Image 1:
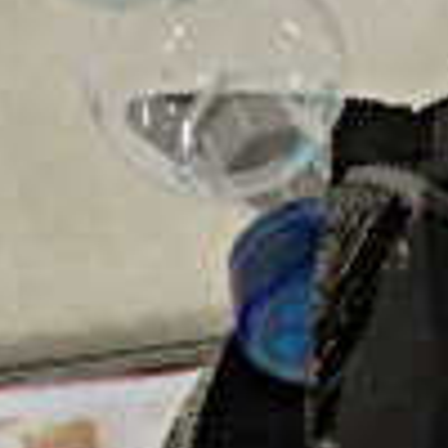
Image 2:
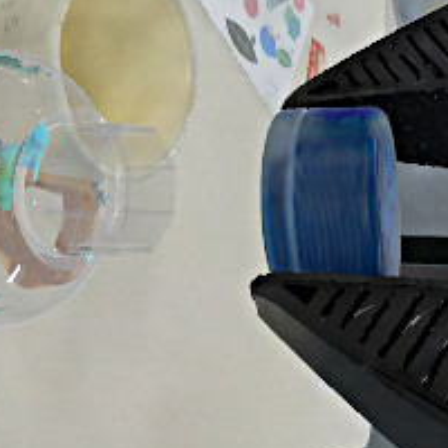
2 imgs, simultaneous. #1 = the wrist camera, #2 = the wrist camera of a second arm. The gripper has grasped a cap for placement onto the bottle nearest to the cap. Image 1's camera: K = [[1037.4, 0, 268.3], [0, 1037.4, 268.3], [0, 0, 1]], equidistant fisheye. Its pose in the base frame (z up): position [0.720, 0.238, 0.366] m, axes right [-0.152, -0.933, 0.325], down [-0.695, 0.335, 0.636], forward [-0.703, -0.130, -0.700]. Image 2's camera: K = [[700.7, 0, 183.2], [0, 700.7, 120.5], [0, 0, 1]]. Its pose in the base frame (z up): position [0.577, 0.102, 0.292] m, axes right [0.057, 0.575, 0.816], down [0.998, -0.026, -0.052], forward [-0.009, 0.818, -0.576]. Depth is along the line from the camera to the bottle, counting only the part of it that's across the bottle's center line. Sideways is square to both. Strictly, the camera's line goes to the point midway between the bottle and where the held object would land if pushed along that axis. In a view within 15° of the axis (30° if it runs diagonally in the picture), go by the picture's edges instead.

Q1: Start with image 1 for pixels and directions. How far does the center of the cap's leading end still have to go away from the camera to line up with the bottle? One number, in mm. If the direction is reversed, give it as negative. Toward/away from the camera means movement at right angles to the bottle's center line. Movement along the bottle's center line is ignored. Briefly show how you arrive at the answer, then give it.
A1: Image 1: leading end at (313, 261), bottle at (276, 174)
Image 2: leading end at (286, 204), bottle at (137, 188)
Let g be the gap along the axis, d the offset away from image 1's camera, and s the offset to the right in image 1
s ≈ -2.1 mm
In image 1 it looks 16.6 mm out along the axis: 0.66 g + 0.75 d + 0.01 s = 16.6
In image 2 it looks 24.5 mm out along the axis: 0.78 g - 0.22 d - 0.59 s = 24.5
Solving: g = 28.9 mm, d = -3.3 mm
Final answer: 3.3

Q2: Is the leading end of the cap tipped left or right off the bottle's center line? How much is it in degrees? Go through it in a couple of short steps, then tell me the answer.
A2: Leading end at (313, 261)
10 mm back along its center line: (321, 301)
If it were straight, that would be at (334, 298)
The difference has a component of 12.4 px left
At about 5.83 px/mm, that's 12.4 / 5.83 = 2.1 mm
Its back end leans asin(2.1 / 10) = 12° that way, so its leading end points right
Final answer: 12° right

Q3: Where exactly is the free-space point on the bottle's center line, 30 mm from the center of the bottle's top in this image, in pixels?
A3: (331, 269)

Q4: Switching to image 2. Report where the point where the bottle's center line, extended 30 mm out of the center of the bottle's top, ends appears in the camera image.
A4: (282, 189)

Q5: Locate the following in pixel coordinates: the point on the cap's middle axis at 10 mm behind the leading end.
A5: (348, 203)

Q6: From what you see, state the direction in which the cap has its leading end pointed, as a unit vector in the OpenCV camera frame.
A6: [-0.92, 0.06, 0.38]

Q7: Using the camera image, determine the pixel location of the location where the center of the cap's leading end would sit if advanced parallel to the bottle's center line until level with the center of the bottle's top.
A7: (148, 201)

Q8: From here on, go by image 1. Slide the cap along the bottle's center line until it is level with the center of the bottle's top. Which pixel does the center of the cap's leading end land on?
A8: (261, 168)

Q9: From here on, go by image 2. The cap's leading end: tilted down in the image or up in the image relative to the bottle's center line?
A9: Down

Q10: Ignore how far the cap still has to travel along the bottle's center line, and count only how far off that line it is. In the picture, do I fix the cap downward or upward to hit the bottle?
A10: Fix it upward in the picture.

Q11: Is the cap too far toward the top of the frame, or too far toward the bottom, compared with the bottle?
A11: Too far toward the bottom
